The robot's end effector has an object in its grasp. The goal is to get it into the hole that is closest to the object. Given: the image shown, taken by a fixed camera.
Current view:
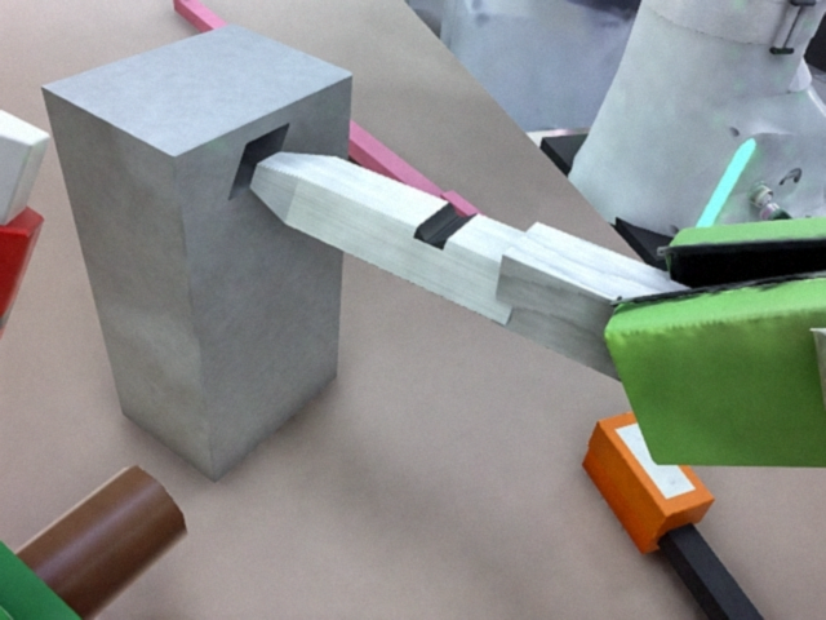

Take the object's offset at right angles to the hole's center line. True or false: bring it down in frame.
False
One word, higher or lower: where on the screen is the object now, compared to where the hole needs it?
lower
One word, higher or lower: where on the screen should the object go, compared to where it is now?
higher
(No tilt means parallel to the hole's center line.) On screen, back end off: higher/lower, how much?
Higher, 3°
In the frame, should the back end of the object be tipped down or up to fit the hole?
down
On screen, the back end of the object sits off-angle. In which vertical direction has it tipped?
Up
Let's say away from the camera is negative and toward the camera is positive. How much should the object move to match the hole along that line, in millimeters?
+1 mm
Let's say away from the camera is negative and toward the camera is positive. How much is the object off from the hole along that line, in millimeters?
-1 mm
